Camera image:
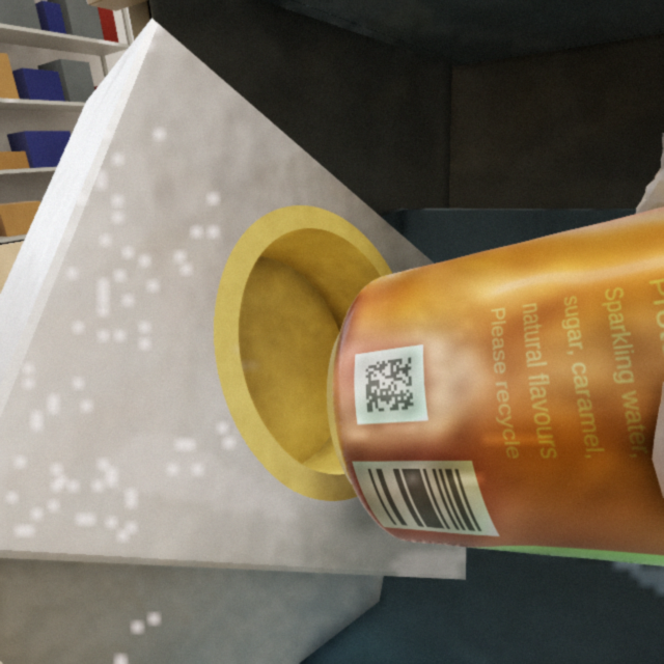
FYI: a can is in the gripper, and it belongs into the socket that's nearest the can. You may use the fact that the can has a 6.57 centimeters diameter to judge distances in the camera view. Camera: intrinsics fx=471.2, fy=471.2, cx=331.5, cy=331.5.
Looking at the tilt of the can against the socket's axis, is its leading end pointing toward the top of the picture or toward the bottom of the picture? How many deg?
1° up

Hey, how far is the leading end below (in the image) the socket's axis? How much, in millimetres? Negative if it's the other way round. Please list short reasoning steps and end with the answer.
Leading end at (377, 404), socket at (339, 347)
Gap along the axis ≈ 6.8 mm
Pushed straight in, it lands at (357, 406)
Its miss has a component of 61.3 px toward the bottom of the picture
Scale that way ≈ 3.65 px/mm
Offset = 61.3 / 3.65 = 16.8 mm
=> 16.8

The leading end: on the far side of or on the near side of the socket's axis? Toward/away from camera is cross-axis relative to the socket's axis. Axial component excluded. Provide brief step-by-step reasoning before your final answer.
Leading end at (377, 404), socket at (339, 347)
Gap along the axis ≈ 6.8 mm
Pushed straight in, it lands at (357, 406)
Its miss has a component of 9.6 px to the far side
Scale that way ≈ 2.34 px/mm
Offset = 9.6 / 2.34 = 4.1 mm
=> Far side

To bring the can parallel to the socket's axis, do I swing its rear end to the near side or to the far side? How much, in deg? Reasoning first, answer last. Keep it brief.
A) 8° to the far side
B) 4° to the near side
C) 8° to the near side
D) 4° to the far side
If it were straight, the can would be seen about 53° from end-on
It's seen about 61° from end-on
Its rear end leans 61 - 53 = 8° to the far side, so its leading end points to the near side
=> C
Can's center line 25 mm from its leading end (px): (469, 397)
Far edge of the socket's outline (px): (405, 342)
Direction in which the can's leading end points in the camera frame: [-0.83, 0.15, 0.54]
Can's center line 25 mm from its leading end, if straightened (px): (462, 396)
